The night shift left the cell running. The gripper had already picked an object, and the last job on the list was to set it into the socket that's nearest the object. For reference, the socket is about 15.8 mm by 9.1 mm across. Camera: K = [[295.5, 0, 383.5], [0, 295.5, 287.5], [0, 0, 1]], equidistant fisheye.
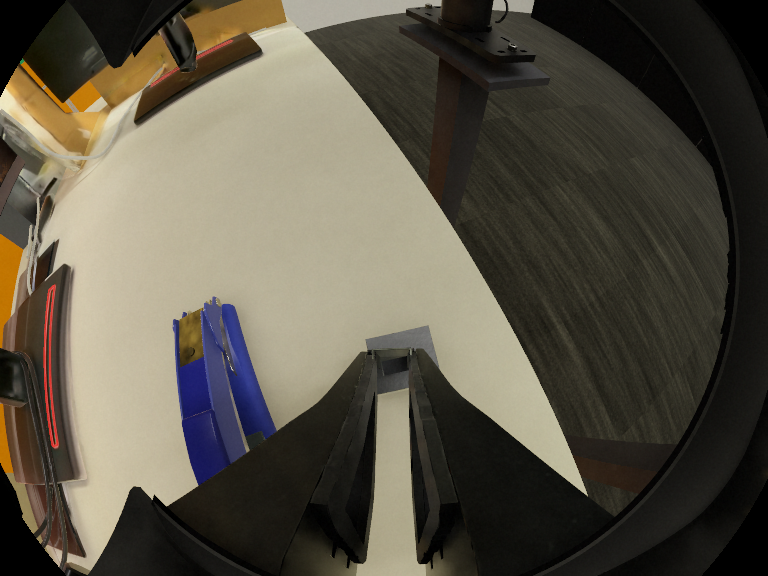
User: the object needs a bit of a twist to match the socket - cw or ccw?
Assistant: ccw

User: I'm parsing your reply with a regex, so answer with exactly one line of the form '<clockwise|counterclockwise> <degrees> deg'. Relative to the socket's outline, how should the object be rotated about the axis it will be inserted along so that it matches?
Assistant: counterclockwise 11 deg

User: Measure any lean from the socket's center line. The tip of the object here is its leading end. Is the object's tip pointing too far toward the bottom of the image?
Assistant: No

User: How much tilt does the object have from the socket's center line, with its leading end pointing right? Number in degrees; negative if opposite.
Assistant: 0

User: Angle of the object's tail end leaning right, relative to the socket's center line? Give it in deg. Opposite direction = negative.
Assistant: 0

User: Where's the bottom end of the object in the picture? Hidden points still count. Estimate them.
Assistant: [393, 361]

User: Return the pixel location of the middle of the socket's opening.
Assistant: [398, 361]

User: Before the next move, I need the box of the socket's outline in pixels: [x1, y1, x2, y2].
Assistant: [378, 347, 418, 375]

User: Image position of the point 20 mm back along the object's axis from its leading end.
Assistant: [392, 359]

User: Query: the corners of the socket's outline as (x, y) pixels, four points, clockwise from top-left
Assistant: [378, 355], [414, 347], [418, 367], [383, 375]

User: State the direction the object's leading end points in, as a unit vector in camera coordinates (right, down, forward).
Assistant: [0.05, 0.29, 0.96]

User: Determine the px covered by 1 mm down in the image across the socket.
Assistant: 2.3

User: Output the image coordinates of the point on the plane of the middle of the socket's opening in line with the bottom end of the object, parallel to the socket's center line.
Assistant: [393, 363]

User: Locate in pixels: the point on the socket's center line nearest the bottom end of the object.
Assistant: [398, 360]

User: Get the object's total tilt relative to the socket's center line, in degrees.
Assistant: 5
